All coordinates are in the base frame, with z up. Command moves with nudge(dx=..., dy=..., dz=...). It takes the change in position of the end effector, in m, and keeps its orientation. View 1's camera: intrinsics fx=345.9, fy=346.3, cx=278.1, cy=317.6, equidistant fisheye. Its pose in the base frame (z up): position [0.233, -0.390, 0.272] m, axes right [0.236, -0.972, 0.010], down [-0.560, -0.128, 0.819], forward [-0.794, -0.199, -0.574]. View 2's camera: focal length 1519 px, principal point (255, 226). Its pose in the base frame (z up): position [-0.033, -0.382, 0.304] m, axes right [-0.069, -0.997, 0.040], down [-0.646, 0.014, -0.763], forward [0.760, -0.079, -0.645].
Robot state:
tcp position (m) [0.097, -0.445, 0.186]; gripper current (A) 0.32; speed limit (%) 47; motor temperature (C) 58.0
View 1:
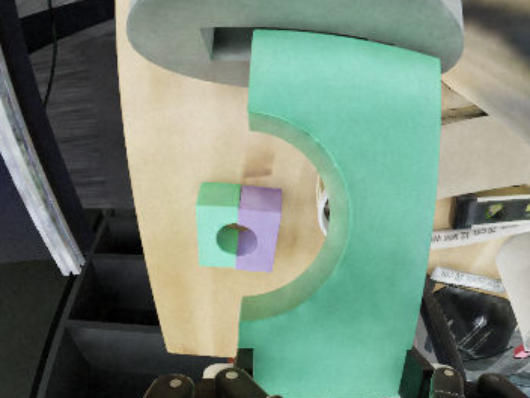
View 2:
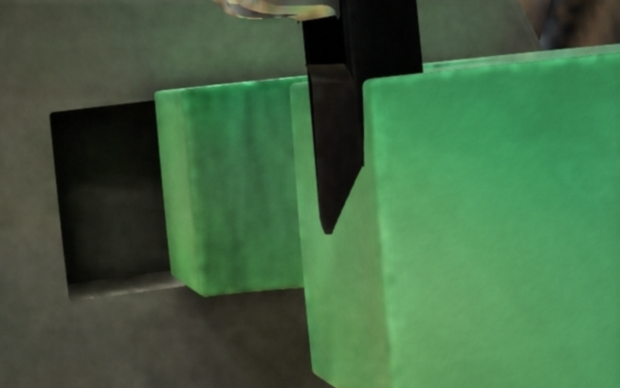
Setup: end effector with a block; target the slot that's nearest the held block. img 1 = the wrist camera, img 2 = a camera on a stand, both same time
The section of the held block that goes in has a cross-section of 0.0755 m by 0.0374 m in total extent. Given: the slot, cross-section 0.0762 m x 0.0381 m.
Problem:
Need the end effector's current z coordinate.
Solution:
0.186
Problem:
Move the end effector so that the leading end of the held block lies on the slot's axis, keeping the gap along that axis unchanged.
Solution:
nudge(dx=-0.004, dy=0.020, dz=-0.002)
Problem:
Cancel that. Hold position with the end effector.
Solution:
nudge(dx=0.000, dy=0.000, dz=0.000)
